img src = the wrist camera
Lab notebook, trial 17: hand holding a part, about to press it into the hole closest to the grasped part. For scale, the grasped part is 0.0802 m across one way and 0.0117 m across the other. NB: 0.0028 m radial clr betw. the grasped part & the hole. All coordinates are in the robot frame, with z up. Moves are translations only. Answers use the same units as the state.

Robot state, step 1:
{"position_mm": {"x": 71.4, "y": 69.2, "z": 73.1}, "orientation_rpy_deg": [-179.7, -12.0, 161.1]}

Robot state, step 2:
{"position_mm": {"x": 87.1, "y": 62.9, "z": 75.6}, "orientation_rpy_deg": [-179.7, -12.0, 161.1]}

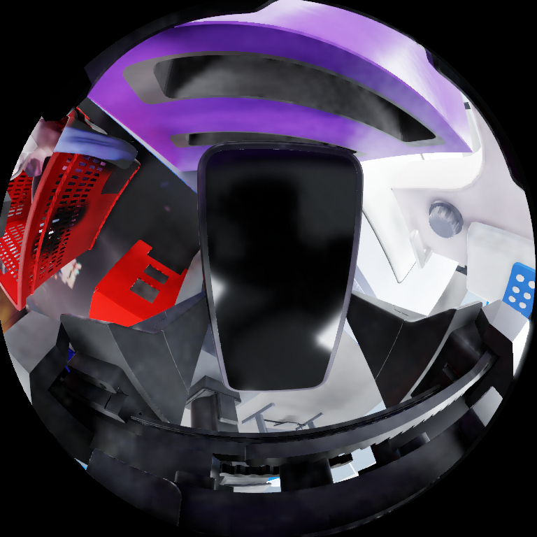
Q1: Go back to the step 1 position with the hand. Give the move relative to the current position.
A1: {"x": -15.7, "y": 6.3, "z": -2.5}
